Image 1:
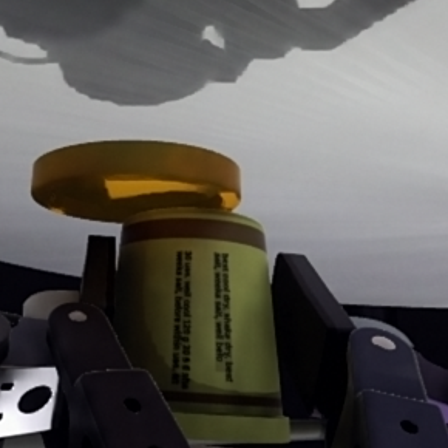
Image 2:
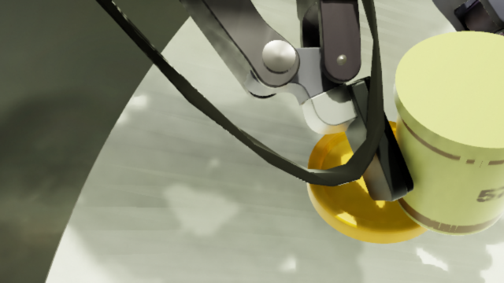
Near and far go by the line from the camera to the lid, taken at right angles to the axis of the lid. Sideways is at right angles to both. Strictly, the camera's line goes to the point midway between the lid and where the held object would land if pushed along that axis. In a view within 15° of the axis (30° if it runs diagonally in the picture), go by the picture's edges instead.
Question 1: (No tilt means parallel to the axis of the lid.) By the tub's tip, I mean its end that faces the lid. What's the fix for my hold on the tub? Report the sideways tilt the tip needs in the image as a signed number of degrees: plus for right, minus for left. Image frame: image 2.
-2°
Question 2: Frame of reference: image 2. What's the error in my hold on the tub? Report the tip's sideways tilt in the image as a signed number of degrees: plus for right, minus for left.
2°
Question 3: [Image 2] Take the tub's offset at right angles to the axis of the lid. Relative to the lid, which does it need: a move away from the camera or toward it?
away
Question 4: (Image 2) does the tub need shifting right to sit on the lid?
no
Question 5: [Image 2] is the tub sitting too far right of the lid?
yes
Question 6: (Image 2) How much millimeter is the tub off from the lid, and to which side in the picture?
24.3 mm to the right
